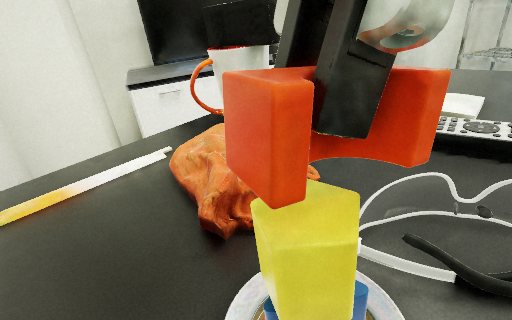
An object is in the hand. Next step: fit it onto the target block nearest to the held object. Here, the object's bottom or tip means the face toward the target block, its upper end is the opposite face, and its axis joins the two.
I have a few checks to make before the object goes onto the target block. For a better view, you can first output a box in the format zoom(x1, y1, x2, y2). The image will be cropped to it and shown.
zoom(180, 0, 480, 300)
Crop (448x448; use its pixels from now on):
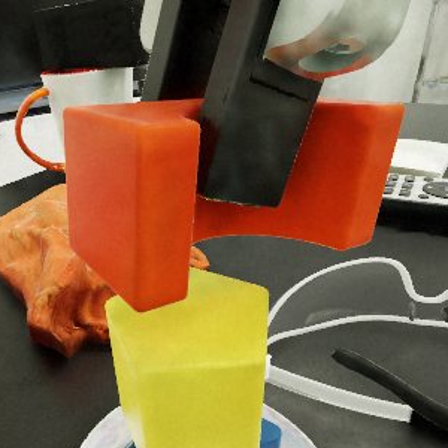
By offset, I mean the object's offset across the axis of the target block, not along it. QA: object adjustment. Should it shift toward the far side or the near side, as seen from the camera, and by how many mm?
Near side, 2.0 mm
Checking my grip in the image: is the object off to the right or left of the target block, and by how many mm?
Right, 7.5 mm
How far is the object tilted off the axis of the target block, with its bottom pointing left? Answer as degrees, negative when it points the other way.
+6
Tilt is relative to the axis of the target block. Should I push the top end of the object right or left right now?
Left
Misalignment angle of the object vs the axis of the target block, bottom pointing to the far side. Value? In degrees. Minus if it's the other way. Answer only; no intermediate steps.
-6
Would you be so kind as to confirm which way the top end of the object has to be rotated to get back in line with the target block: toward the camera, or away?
Toward
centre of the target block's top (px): (189, 311)
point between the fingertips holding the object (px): (198, 186)
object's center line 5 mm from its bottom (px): (224, 225)
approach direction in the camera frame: [0.12, 0.88, 0.46]
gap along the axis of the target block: 16.1 mm
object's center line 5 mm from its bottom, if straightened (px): (221, 226)
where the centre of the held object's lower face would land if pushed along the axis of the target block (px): (221, 306)
